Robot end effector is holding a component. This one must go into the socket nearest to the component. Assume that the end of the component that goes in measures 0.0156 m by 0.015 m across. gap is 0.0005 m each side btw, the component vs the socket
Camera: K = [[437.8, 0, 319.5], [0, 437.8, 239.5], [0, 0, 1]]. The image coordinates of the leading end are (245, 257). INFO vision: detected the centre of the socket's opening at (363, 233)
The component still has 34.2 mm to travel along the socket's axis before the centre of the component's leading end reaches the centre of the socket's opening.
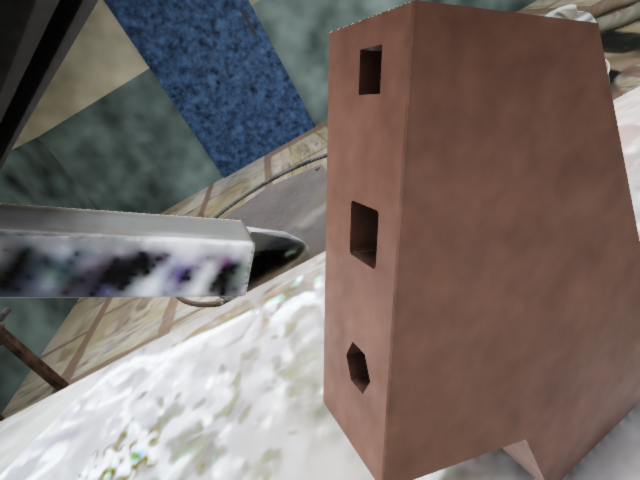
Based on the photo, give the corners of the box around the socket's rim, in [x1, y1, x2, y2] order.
[349, 200, 378, 270]
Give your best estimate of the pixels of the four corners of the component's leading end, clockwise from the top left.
(243, 219), (256, 243), (247, 298), (235, 269)
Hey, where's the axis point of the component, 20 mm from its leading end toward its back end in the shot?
(163, 255)
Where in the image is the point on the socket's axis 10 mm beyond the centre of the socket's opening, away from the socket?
(331, 237)
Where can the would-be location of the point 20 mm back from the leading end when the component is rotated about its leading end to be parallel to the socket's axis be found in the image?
(163, 267)
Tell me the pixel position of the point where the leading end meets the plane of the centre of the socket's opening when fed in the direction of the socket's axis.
(362, 244)
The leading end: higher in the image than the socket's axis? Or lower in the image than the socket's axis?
lower
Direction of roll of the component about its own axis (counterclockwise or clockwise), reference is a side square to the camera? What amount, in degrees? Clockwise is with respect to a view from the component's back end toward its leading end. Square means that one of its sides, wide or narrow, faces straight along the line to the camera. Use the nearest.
27° clockwise
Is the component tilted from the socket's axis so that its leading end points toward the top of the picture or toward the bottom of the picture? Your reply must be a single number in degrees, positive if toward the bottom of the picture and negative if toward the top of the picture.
8
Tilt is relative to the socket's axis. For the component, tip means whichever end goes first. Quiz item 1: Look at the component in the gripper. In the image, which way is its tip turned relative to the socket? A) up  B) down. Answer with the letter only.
B
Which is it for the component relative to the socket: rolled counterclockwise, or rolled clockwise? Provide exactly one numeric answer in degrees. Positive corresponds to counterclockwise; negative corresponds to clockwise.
-10
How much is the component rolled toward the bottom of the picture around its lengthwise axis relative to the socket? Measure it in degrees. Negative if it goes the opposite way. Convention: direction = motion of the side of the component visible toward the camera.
10
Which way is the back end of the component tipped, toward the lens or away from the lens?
Toward the lens
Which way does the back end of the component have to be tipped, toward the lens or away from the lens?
Away from the lens
